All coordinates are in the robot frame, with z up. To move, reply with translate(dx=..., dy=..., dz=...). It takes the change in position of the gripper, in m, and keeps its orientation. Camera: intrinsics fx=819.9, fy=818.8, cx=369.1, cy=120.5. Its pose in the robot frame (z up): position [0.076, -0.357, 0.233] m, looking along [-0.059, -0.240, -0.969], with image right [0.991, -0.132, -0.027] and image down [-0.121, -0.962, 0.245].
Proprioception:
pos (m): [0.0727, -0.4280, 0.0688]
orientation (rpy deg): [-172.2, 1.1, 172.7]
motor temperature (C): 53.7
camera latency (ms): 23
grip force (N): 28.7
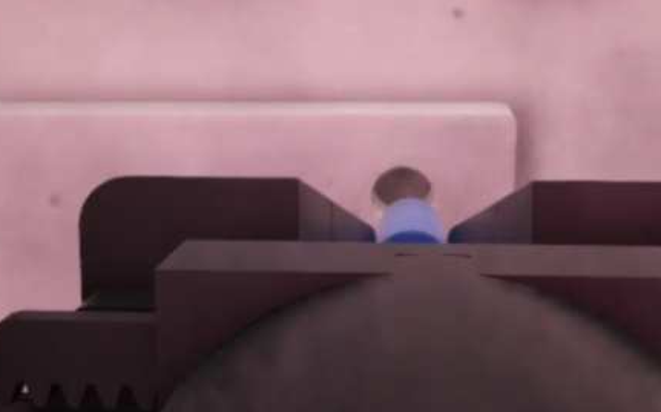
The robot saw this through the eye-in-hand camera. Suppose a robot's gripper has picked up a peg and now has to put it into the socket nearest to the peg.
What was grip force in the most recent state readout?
28.7 N
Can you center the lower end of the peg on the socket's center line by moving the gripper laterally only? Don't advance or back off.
translate(dx=-0.0016, dy=0.0017, dz=0.0000)
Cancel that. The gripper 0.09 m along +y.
translate(dx=0.0000, dy=0.0900, dz=0.0000)
